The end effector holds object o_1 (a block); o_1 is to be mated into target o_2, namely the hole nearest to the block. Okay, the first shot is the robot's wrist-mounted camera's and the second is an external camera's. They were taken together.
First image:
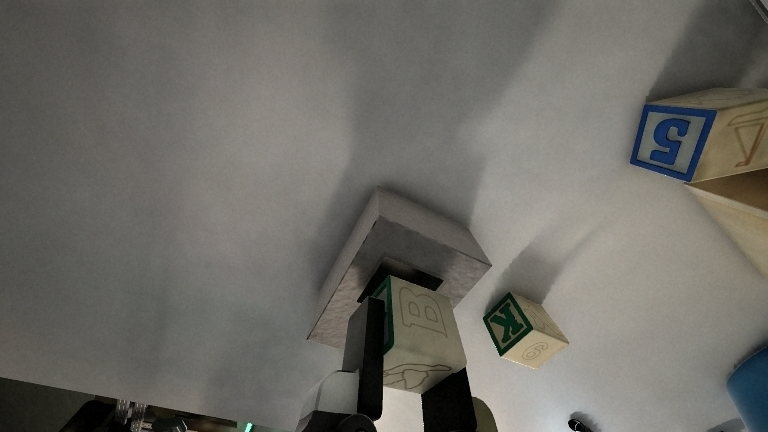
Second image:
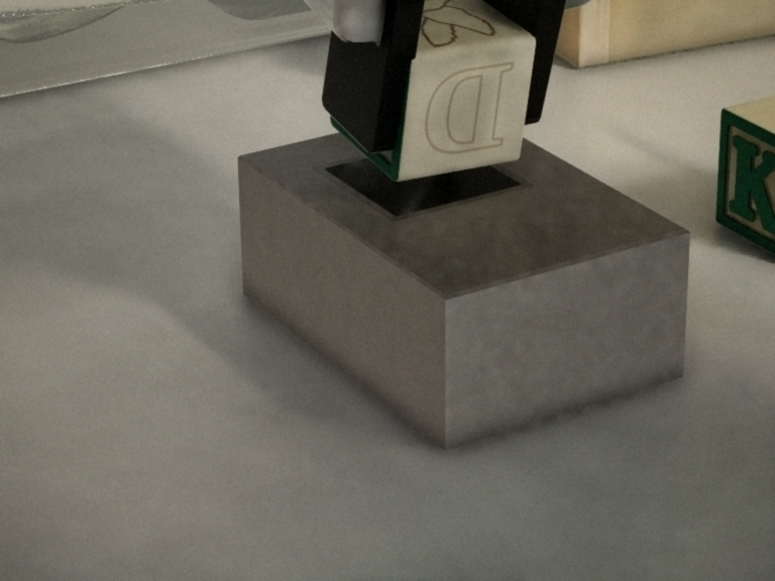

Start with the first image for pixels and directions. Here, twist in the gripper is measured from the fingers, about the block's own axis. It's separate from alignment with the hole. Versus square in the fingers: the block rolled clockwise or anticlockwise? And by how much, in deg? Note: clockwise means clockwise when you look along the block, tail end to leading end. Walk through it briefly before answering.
Across its leading end, its midline runs from (372, 293) to (429, 312)
Square in the fingers, that would run from (372, 293) to (430, 311)
So it's rolled about 2° clockwise
So: 2° clockwise
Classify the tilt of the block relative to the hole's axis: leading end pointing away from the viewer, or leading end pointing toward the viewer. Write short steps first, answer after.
Leading end at (402, 303)
20 mm back along its center line: (406, 347)
If it were straight, that would be at (407, 343)
The difference has a component of 4.3 px away from the viewer
At about 1.64 px/mm, that's 4.3 / 1.64 = 2.6 mm
Its tail end leans asin(2.6 / 20) = 7° that way, so its leading end points toward the viewer
So: toward
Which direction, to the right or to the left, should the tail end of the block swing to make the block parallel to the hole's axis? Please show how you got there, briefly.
Leading end at (402, 303)
20 mm back along its center line: (406, 347)
If it were straight, that would be at (407, 343)
The difference has a component of 1.4 px to the left
At about 2.57 px/mm, that's 1.4 / 2.57 = 0.5 mm
Its tail end leans asin(0.5 / 20) = 1° that way, so its leading end points to the right
So: right
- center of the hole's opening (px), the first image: (399, 291)
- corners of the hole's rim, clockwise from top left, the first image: (385, 256), (444, 280), (411, 320), (356, 301)
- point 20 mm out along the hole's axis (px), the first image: (403, 326)
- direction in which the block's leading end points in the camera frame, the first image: [-0.03, -0.58, 0.81]
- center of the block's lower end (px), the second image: (423, 143)
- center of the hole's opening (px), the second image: (421, 176)
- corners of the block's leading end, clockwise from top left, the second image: (328, 124), (449, 104), (520, 163), (396, 185)
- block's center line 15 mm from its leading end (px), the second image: (430, 80)
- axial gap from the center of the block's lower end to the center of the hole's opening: 7.4 mm
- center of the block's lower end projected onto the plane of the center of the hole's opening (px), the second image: (423, 175)
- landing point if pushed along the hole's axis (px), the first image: (400, 291)
